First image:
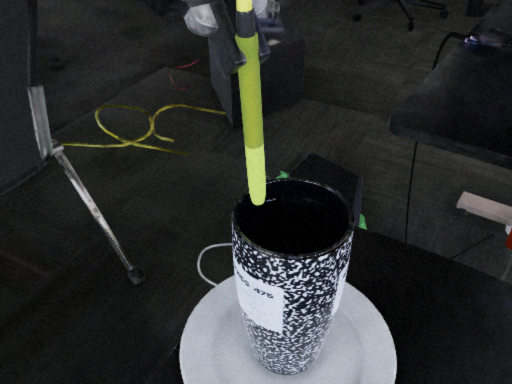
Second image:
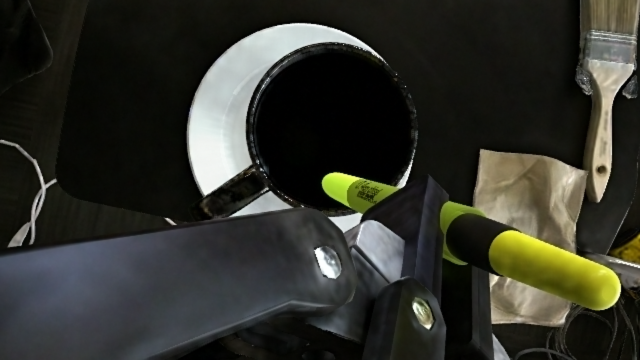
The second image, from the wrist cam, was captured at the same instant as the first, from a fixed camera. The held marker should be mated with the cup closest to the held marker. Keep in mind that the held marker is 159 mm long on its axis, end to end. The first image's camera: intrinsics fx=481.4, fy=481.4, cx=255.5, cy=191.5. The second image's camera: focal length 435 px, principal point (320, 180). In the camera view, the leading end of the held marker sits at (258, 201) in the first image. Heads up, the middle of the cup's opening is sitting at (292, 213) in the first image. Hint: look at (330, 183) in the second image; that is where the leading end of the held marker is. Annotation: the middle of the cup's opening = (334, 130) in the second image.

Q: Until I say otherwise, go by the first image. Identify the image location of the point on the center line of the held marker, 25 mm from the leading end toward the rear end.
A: (256, 174)
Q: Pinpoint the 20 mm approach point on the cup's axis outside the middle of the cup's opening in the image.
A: (293, 190)
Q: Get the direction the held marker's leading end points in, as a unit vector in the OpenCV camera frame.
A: [0.06, 0.75, 0.65]
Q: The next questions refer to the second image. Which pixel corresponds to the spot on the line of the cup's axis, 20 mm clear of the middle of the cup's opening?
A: (342, 128)
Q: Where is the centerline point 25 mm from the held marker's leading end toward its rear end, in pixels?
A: (344, 188)
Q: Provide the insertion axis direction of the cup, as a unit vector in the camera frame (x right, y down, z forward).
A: [-0.15, -0.05, 0.99]
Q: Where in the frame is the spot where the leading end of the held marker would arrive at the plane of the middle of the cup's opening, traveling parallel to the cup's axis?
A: (329, 182)
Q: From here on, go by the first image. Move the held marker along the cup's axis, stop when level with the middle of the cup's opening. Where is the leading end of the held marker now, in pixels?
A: (258, 204)
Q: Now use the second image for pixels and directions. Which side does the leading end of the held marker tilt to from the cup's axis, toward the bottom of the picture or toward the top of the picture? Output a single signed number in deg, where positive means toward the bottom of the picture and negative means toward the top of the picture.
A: -1.8
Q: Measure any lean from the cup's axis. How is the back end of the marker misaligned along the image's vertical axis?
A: Tilted down
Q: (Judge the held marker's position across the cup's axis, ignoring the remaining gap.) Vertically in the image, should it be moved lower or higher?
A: Higher
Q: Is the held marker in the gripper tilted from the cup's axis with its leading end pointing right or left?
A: left
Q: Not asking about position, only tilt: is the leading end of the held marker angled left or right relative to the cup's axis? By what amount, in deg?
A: 3.8 degrees left
